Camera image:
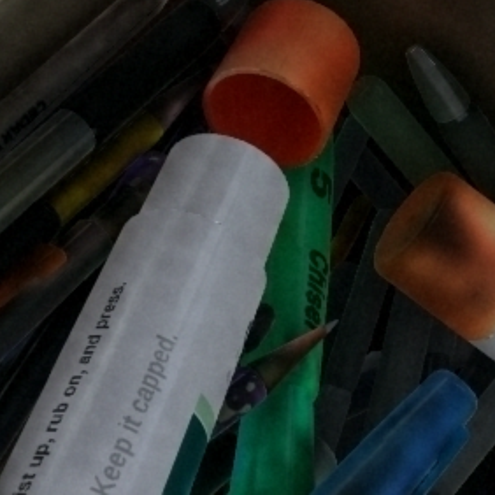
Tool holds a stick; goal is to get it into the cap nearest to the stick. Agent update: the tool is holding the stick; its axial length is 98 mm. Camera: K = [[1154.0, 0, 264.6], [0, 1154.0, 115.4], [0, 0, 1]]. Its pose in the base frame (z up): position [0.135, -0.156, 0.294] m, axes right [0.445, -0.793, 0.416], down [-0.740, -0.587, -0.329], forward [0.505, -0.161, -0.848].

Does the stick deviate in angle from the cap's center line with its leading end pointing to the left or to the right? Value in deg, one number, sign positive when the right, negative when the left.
-4
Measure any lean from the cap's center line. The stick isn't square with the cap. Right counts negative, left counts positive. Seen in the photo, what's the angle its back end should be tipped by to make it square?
4°
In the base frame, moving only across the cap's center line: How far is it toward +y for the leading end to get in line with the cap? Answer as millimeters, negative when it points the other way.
-1.9
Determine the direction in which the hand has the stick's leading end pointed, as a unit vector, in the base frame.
[0.97, 0.06, -0.23]
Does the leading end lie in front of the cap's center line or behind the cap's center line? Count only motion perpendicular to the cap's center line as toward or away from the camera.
In front
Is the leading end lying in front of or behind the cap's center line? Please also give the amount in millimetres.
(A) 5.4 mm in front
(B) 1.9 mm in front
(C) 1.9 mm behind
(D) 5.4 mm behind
A
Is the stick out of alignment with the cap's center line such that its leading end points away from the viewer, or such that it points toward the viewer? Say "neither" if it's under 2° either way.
neither
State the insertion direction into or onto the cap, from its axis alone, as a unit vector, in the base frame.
[0.97, 0.00, -0.22]
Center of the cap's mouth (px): x=263, y=120
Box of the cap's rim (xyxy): [207, 73, 320, 164]
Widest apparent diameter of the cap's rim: 122 px
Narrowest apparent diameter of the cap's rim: 82 px
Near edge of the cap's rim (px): x=283, y=82
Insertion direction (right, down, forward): [0.34, -0.65, 0.68]
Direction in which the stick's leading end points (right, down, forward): [0.29, -0.68, 0.67]
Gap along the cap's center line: 22.1 mm
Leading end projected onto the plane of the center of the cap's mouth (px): x=268, y=102
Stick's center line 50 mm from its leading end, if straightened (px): x=108, y=404
